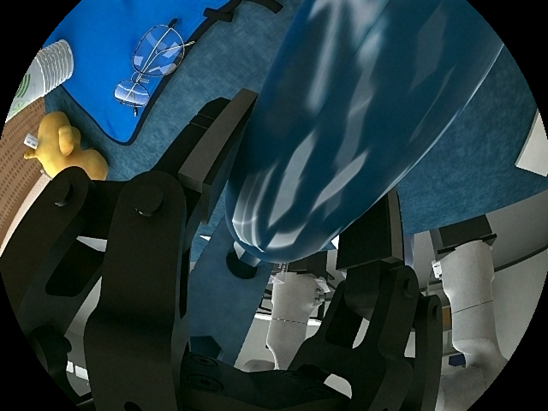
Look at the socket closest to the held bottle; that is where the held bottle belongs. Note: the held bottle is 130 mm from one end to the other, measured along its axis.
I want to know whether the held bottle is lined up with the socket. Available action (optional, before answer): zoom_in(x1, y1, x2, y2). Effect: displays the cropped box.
zoom_in(140, 120, 350, 330)
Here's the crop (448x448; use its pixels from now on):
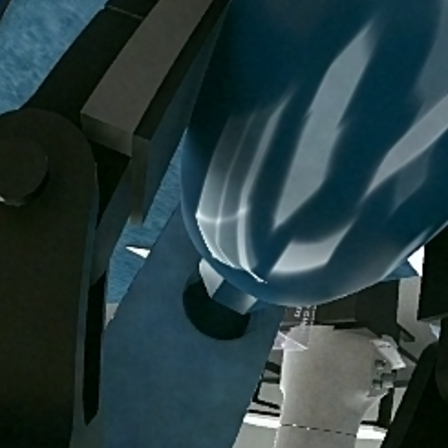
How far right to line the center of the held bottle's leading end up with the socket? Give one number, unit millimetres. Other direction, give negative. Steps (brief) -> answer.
Leading end at [241, 272], socket at [225, 298]
Gap along the axis ≈ 12.2 mm
Pushed straight in, it lands at [230, 287]
Its miss has a component of 5.0 px right
Scale that way ≈ 3.69 px/mm
Offset = 5.0 / 3.69 = 1.4 mm
=> -1.4
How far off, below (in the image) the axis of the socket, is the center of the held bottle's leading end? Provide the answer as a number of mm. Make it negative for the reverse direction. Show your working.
Leading end at [241, 272], socket at [225, 298]
Gap along the axis ≈ 12.2 mm
Pushed straight in, it lands at [230, 287]
Its miss has a component of 11.6 px toward the top of the picture
Scale that way ≈ 3.54 px/mm
Offset = 11.6 / 3.54 = 3.3 mm
=> -3.3
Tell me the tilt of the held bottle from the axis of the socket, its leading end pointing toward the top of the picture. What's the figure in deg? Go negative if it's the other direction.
-5
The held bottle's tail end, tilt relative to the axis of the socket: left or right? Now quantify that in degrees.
right, 3°
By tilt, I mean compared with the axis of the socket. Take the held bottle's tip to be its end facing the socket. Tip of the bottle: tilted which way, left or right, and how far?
3° to the left
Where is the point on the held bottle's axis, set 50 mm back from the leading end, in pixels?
[339, 134]
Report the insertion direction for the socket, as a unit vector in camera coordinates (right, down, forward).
[-0.33, 0.52, 0.79]
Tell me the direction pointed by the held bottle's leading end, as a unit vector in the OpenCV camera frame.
[-0.37, 0.58, 0.72]
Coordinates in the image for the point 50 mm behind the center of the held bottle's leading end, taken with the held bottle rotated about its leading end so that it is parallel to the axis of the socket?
[328, 153]
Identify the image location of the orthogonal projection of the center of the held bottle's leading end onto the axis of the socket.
[235, 284]
